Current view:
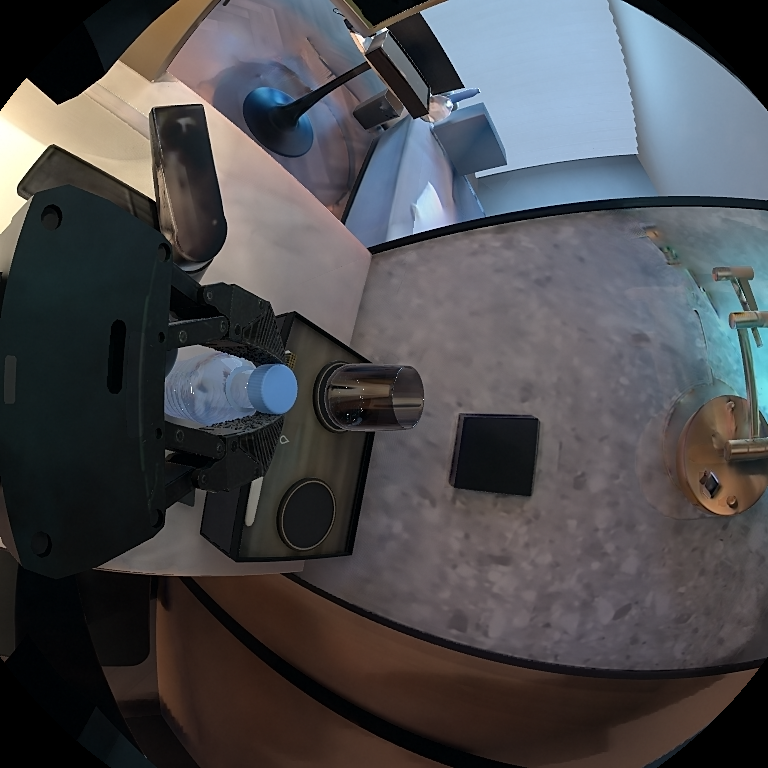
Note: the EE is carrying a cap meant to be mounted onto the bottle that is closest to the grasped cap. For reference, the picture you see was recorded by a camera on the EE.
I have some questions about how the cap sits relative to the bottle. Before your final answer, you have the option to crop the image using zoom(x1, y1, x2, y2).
zoom(210, 330, 310, 430)
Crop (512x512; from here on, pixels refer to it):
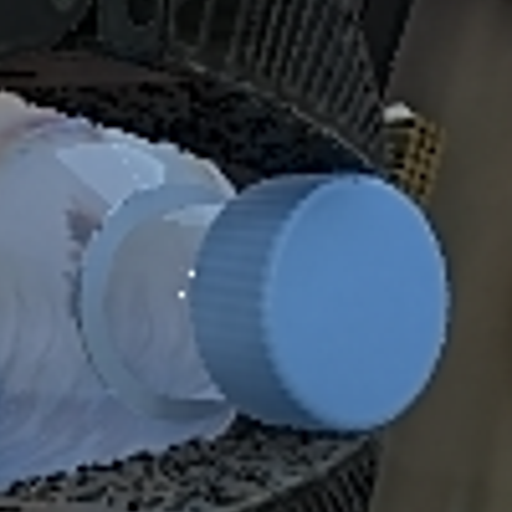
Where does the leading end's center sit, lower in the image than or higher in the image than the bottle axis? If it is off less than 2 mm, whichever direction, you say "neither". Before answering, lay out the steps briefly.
Leading end at (287, 301), bottle at (223, 302)
Gap along the axis ≈ 15.2 mm
Pushed straight on, it lands at (221, 302)
Its miss has a component of 0.1 px toward the bottom of the picture
Scale that way ≈ 7.8 px/mm
Offset = 0.1 / 7.8 = 0.0 mm
So: neither
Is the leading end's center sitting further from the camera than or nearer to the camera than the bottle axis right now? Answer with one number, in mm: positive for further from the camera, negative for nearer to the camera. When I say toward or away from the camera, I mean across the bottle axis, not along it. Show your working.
Leading end at (287, 301), bottle at (223, 302)
Gap along the axis ≈ 15.2 mm
Pushed straight on, it lands at (221, 302)
Its miss has a component of 1.8 px nearer to the camera
Scale that way ≈ 6.42 px/mm
Offset = 1.8 / 6.42 = 0.3 mm
So: -0.3
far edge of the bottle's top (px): (302, 301)
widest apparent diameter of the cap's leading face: 249 px
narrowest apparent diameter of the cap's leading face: 186 px
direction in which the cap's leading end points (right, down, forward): [-0.87, 0.00, 0.49]
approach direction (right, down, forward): [-0.82, 0.02, 0.57]
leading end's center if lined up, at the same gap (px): (289, 301)
